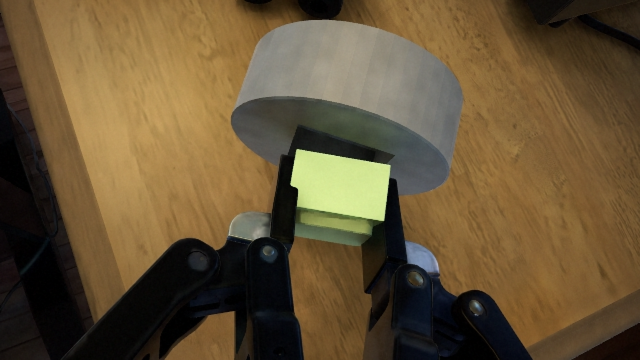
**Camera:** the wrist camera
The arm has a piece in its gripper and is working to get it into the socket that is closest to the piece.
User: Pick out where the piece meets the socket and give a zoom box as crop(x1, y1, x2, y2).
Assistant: crop(230, 10, 470, 250)
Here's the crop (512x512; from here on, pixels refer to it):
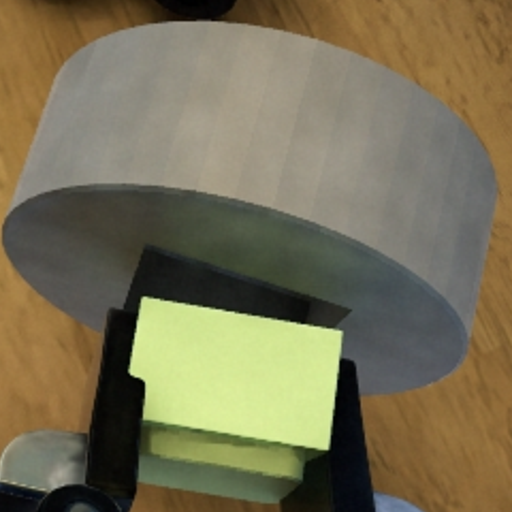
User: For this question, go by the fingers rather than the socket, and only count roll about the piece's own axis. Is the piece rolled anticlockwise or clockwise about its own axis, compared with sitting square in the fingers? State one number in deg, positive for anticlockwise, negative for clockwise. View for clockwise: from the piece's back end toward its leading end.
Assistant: 8.4
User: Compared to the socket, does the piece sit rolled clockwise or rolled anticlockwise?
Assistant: anticlockwise
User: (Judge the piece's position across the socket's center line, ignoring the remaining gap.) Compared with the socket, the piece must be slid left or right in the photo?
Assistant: Left
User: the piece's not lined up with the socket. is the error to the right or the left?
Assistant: to the right
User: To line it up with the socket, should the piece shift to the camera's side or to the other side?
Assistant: the other side
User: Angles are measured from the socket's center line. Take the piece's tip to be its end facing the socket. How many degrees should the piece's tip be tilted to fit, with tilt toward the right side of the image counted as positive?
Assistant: 6.3°
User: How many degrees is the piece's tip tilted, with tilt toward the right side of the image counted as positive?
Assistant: -6.3°
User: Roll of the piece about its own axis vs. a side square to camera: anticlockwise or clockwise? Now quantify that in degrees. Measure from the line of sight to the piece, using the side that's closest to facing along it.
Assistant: 4.2 deg clockwise
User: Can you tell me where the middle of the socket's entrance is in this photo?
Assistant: (227, 310)
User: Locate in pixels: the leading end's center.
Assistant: (231, 343)
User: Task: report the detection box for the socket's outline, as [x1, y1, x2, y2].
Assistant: [121, 243, 353, 365]
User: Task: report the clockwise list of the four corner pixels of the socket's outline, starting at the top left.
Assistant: (145, 243), (353, 309), (295, 365), (121, 310)
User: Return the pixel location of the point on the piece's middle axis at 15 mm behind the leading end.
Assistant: (218, 428)
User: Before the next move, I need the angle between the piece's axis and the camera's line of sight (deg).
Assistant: 72.2
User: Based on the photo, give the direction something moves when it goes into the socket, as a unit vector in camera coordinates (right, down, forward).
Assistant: [0.26, -0.92, 0.30]
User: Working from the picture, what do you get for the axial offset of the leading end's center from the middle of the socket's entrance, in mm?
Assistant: 11
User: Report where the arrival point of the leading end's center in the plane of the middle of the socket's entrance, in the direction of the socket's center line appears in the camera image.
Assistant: (246, 286)
